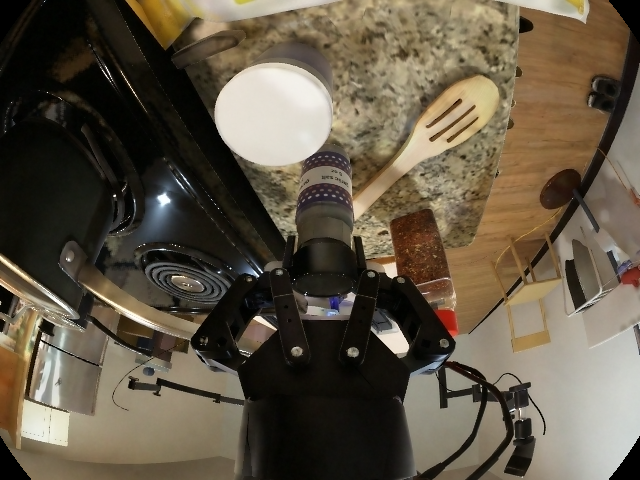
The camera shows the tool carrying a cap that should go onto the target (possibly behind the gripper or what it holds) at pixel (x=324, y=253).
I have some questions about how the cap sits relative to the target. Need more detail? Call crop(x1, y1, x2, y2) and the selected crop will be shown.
crop(270, 210, 380, 320)
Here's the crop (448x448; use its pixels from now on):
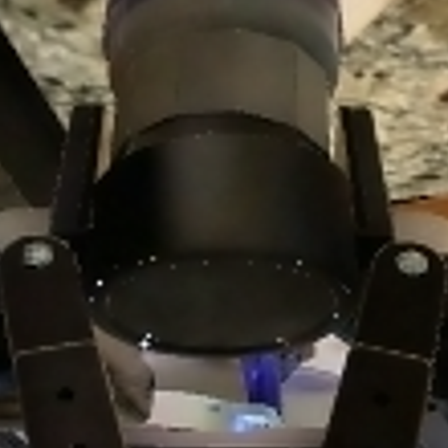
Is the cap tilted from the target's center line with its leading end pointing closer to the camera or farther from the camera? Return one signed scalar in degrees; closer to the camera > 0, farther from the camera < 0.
2
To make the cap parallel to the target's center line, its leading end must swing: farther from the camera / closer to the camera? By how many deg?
Farther, 2°
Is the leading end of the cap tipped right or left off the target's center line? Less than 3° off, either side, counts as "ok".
ok
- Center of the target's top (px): (222, 176)
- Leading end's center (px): (224, 200)
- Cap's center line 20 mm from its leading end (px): (222, 307)
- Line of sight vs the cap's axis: 60°
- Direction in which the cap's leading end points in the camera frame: [0.03, -0.83, 0.56]
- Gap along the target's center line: 6 mm
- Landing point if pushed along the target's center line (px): (225, 171)
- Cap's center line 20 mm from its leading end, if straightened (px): (222, 306)
